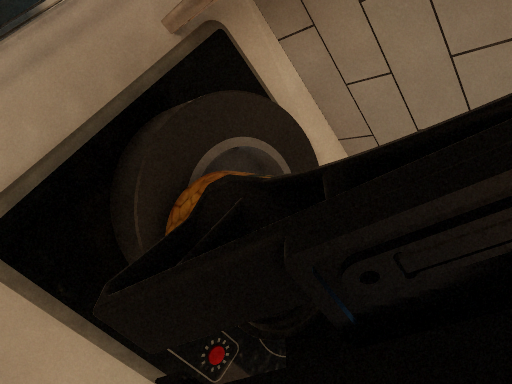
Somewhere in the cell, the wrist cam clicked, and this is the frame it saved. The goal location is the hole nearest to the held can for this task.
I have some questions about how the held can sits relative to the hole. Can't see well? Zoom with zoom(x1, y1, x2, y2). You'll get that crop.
zoom(50, 60, 360, 370)
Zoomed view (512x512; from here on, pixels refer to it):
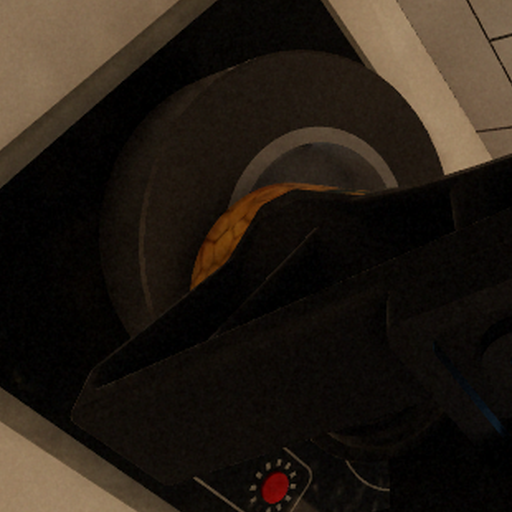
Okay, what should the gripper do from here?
Tilt the held can's tail end 5° toward the top of the picture, pivoting on its leading end. Shift the held can 16.7 mm toward the top of the picture and 15.2 mm further from the camera. Then push it straight in.
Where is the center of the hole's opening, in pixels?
(325, 238)
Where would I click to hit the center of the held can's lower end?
(287, 283)
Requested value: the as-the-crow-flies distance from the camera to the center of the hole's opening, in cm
20.1 cm
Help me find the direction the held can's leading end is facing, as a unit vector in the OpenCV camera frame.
[-0.58, -0.11, 0.81]
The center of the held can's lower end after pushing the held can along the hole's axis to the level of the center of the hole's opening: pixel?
(280, 282)
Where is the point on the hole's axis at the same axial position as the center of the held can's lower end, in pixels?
(333, 239)
